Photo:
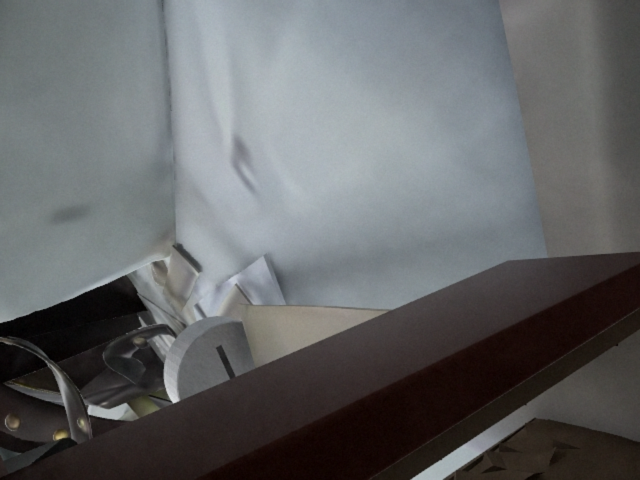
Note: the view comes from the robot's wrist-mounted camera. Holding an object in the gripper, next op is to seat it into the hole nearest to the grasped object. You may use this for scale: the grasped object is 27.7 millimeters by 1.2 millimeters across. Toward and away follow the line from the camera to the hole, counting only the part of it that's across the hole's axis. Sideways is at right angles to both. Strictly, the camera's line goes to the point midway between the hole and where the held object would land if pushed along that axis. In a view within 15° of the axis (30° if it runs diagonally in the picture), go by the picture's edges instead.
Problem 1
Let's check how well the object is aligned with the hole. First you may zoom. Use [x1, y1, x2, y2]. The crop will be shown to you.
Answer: [130, 220, 370, 460]
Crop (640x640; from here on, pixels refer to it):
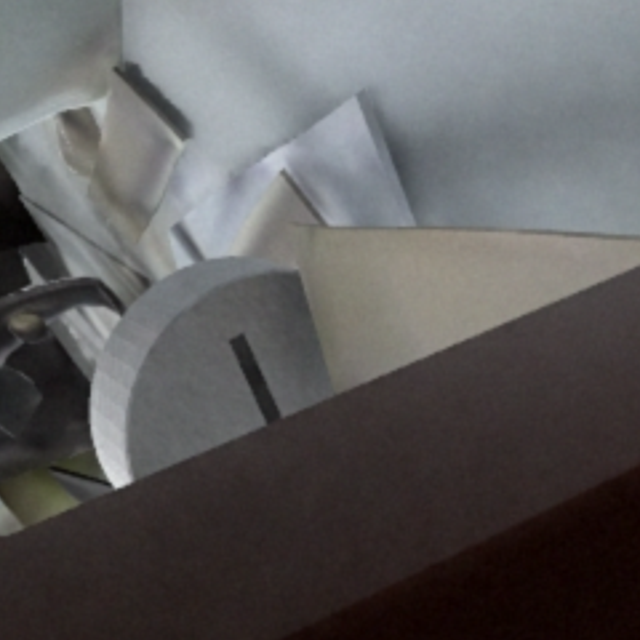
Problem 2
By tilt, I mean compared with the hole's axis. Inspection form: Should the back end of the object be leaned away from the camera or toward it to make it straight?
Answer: The back end should be leaned 9° away from the camera.
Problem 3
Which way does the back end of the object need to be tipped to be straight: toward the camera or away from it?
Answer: The back end needs to be tipped away from the camera.
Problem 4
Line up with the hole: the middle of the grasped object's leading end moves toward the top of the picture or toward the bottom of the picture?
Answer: Down
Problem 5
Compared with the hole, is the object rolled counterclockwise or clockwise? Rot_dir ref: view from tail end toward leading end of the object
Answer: Clockwise
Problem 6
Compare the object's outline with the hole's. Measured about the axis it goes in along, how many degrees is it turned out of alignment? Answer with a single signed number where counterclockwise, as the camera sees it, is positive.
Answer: -9 degrees
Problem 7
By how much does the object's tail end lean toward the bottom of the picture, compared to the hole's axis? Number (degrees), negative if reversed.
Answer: -1
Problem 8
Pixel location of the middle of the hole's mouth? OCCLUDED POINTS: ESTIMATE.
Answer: [273, 418]
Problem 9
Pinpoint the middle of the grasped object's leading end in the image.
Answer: [312, 306]
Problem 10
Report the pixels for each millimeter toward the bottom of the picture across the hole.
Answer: 6.7
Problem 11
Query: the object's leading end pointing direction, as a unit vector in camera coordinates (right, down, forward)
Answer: [-0.40, 0.12, 0.91]
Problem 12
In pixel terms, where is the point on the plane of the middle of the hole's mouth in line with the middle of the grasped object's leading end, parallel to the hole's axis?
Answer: [304, 304]
